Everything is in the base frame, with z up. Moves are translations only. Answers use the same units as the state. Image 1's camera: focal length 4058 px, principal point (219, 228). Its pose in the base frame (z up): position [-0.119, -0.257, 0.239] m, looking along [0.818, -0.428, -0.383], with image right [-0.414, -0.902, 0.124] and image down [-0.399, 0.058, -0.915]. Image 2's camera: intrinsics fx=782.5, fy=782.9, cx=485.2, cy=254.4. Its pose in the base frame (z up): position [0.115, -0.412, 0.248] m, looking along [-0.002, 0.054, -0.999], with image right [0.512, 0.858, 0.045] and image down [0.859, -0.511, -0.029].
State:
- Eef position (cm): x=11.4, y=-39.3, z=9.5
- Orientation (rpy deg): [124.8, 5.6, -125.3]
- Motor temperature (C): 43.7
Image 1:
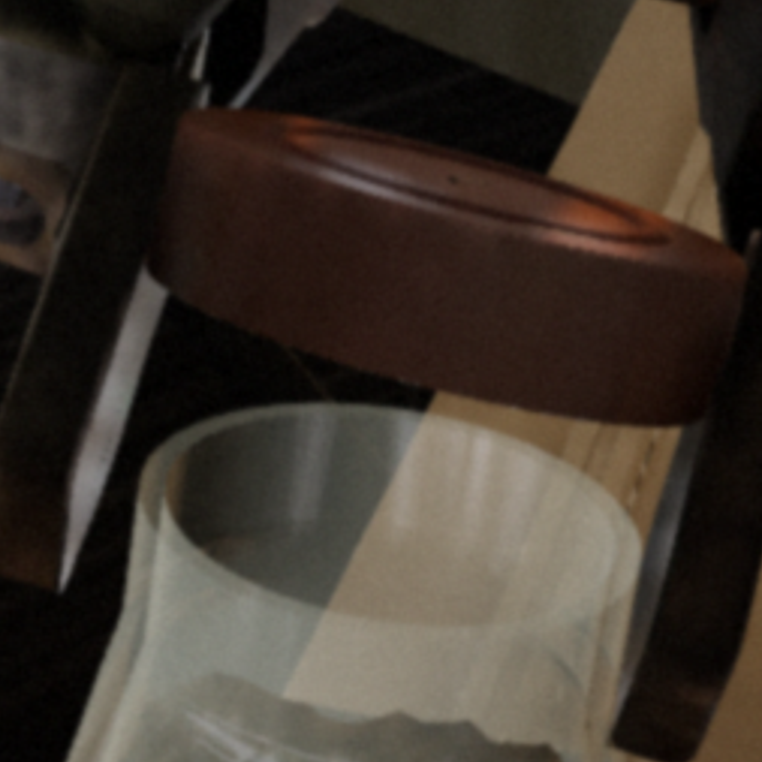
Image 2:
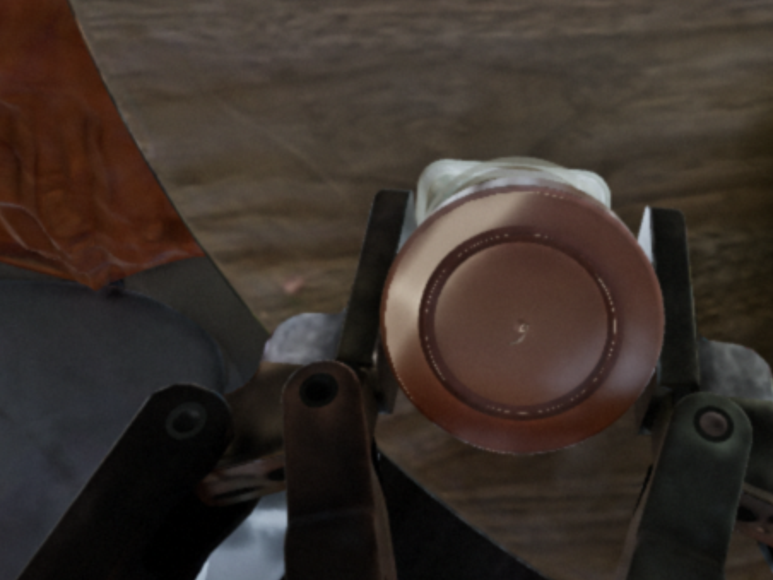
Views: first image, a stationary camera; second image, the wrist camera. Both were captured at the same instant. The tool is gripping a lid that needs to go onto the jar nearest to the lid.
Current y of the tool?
-39.3
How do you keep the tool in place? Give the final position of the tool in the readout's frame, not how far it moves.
x=11.4, y=-39.3, z=9.5
